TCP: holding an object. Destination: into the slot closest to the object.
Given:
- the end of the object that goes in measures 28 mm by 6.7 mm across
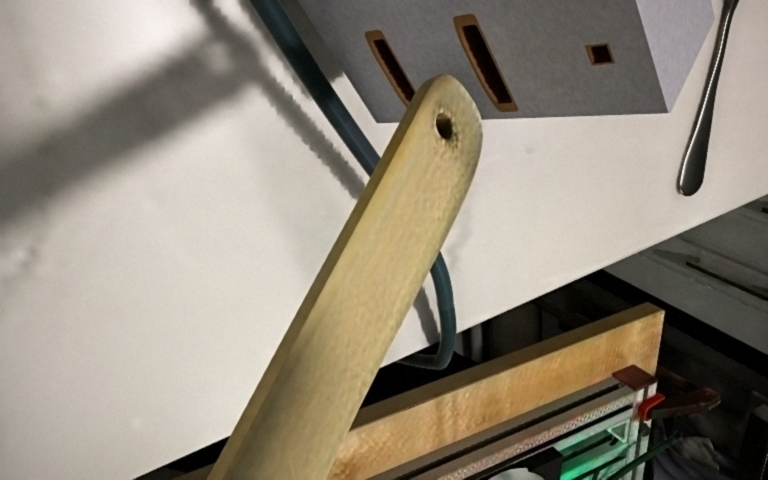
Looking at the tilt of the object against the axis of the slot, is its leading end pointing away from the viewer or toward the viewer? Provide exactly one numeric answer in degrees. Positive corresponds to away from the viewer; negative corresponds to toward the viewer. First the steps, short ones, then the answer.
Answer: If it were straight, the object would be seen about 51° from end-on
It's seen about 43° from end-on
Its rear end leans 51 - 43 = 8° toward the viewer, so its leading end points away from the viewer
Final answer: 8
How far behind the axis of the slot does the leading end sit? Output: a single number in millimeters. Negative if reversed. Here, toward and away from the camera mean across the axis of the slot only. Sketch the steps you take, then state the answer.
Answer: Leading end at (462, 96), slot at (485, 66)
Gap along the axis ≈ 13.6 mm
Pushed straight in, it lands at (483, 66)
Its miss has a component of 1.2 px away from the viewer
Scale that way ≈ 2.33 px/mm
Offset = 1.2 / 2.33 = 0.5 mm
Final answer: 0.5
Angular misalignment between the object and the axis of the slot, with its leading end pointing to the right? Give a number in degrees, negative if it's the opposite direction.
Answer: -6
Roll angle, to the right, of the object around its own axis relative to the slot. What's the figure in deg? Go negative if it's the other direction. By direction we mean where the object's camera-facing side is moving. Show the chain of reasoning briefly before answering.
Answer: Across its leading end, its midline runs from (449, 77) to (474, 115)
Matched to the slot, that would run from (452, 76) to (472, 116)
So it's rolled about 7° to the left
Final answer: -7
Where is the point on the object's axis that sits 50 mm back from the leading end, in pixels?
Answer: (400, 223)
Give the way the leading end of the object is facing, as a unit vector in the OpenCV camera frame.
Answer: [0.37, -0.75, 0.55]
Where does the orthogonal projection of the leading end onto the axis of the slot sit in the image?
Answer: (464, 96)
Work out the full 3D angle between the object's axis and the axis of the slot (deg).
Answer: 11°
